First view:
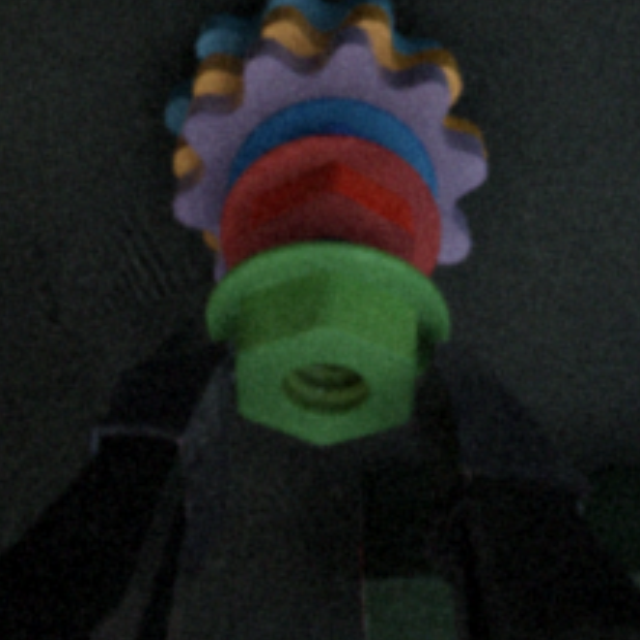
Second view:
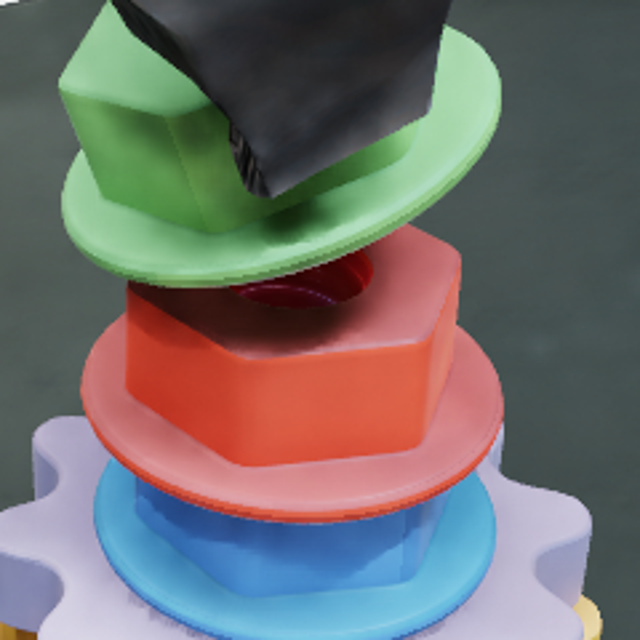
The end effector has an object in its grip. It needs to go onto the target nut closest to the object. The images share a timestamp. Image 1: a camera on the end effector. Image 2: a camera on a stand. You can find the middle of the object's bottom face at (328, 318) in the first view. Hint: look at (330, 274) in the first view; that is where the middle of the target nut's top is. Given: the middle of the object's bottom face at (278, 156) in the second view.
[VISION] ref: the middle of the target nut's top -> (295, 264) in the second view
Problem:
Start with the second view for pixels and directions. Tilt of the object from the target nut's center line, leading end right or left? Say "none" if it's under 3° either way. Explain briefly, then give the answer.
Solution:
Leading end at (278, 156)
10 mm back along its center line: (239, 46)
If it were straight, that would be at (285, 37)
The difference has a component of 45.2 px left
At about 13.54 px/mm, that's 45.2 / 13.54 = 3.3 mm
Its back end leans asin(3.3 / 10) = 19° that way, so its leading end points right
Final answer: right

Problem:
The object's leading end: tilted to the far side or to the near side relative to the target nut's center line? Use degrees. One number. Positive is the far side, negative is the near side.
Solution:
4
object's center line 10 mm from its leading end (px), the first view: (325, 373)
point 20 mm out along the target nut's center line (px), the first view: (331, 345)
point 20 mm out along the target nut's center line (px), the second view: (310, 34)
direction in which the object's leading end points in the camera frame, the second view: [0.37, 0.79, 0.49]
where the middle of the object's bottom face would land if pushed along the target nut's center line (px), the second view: (272, 264)
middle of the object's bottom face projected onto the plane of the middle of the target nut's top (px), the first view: (328, 284)

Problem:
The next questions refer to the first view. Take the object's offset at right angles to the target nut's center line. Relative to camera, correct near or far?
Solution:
Near

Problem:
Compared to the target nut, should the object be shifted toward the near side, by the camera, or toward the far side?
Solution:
Toward the near side, 1.8 mm.
